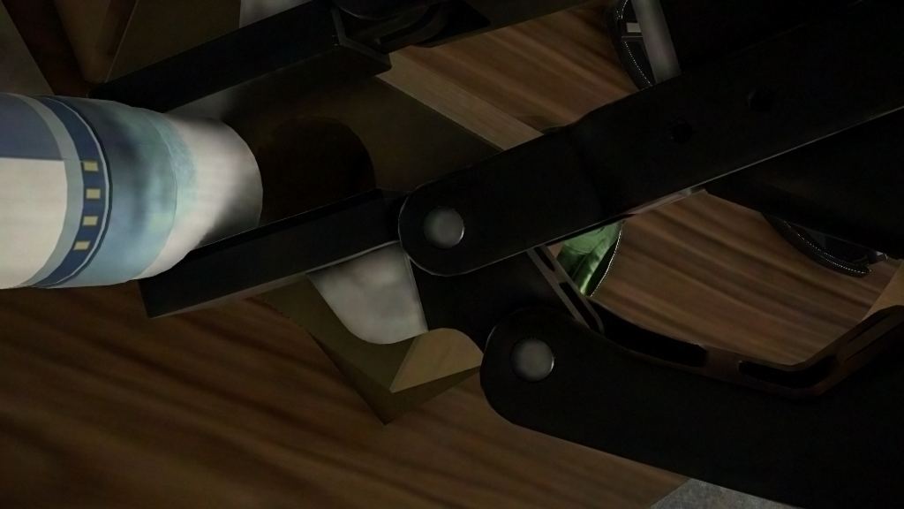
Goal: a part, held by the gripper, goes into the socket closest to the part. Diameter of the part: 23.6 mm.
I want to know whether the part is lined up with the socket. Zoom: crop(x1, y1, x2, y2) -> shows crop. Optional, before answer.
crop(0, 0, 500, 500)
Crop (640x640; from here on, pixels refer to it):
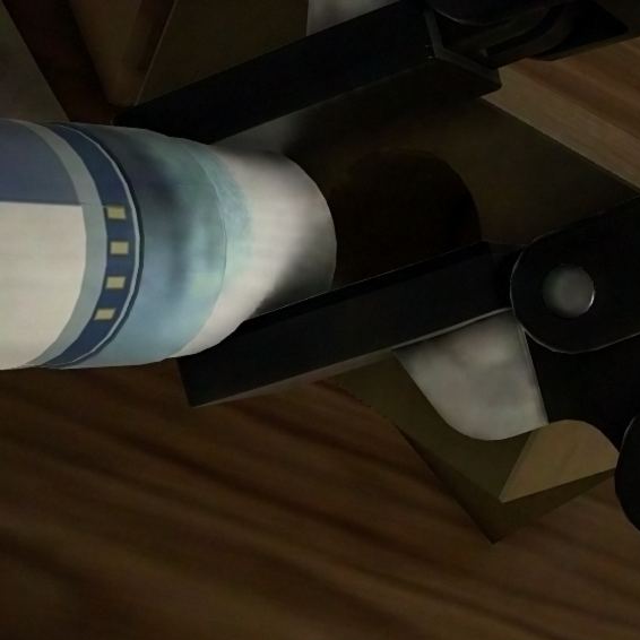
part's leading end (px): (260, 249)
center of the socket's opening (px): (397, 243)
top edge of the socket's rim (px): (400, 145)
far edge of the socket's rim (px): (318, 240)
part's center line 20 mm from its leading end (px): (132, 247)
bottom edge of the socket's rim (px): (394, 340)
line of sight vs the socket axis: 34°
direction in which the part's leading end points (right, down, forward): [0.43, -0.04, 0.90]
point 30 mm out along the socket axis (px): (244, 236)
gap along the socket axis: 25 mm
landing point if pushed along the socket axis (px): (386, 253)
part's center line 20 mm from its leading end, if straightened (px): (130, 245)
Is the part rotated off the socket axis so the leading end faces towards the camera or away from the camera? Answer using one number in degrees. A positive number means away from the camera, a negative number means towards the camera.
1
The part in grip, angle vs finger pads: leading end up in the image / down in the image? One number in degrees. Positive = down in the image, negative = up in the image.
3
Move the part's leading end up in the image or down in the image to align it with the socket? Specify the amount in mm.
1 mm up
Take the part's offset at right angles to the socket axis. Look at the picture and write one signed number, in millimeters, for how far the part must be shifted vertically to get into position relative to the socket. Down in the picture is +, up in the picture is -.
-1 mm
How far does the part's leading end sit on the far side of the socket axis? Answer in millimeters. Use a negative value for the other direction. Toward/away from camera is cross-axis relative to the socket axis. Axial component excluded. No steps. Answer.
2
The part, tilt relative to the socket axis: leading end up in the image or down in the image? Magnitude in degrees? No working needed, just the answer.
0°
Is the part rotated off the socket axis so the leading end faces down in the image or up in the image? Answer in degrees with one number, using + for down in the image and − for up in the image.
0
